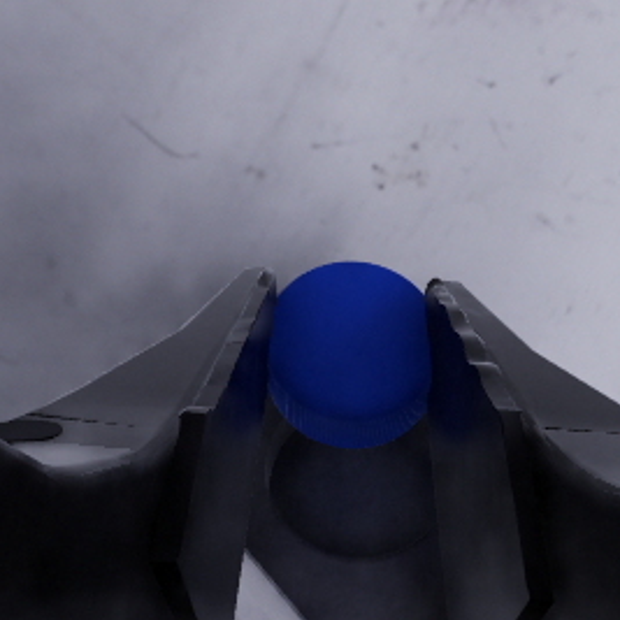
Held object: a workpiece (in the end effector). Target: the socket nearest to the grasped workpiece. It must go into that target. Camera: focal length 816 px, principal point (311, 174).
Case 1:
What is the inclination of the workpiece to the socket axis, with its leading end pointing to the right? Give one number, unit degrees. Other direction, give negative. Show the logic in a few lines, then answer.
Leading end at (350, 365)
10 mm back along its center line: (352, 338)
If it were straight, that would be at (348, 331)
The difference has a component of 3.8 px to the right
At about 5.82 px/mm, that's 3.8 / 5.82 = 0.7 mm
Its tail end leans asin(0.7 / 10) = 4° that way, so its leading end points to the left
Final answer: -4

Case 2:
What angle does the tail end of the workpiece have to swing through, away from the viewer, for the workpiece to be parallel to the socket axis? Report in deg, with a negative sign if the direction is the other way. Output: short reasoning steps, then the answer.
If it were straight, the workpiece would be seen about 35° from end-on
It's seen about 27° from end-on
Its tail end leans 35 - 27 = 8° toward the viewer, so its leading end points away from the viewer
Final answer: +8

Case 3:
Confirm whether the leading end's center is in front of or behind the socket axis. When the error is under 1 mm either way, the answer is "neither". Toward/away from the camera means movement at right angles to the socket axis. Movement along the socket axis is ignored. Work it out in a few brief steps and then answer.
Leading end at (350, 365), socket at (358, 463)
Gap along the axis ≈ 11.0 mm
Pushed straight in, it lands at (353, 400)
Its miss has a component of 64.0 px away from the viewer
Scale that way ≈ 4.91 px/mm
Offset = 64.0 / 4.91 = 13.0 mm
Final answer: behind

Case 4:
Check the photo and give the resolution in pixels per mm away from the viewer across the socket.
5.2

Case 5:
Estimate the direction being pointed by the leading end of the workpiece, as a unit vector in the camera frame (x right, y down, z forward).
[0.00, 0.65, 0.76]

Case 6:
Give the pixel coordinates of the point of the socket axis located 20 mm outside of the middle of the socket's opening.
(353, 400)
